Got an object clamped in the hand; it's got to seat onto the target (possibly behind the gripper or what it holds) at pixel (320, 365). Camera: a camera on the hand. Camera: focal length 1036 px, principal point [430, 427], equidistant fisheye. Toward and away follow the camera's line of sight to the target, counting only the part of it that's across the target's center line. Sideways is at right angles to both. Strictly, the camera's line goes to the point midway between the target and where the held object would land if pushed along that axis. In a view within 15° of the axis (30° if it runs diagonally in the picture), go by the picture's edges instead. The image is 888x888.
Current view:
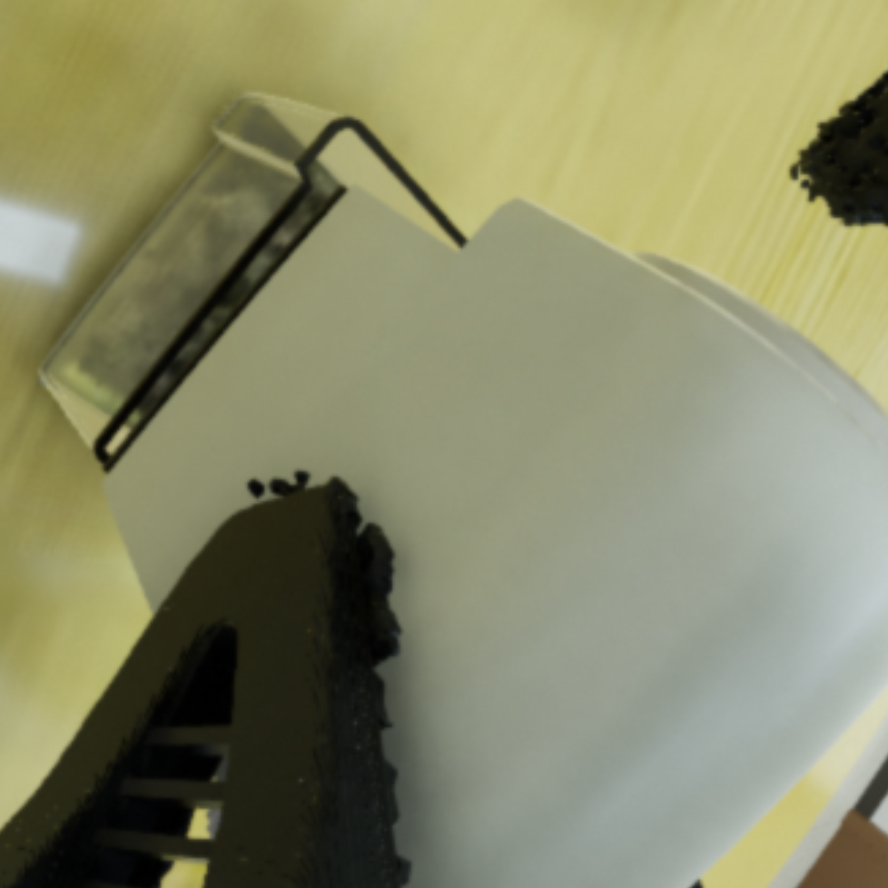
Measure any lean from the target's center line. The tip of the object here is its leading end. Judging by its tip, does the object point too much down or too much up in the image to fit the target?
up

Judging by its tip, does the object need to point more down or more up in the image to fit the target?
down

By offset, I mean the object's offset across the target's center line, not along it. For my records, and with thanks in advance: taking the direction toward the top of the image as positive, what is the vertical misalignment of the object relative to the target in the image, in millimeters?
-4.1 mm

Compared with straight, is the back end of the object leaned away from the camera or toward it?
Toward the camera

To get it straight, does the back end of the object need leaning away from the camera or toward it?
Away from the camera
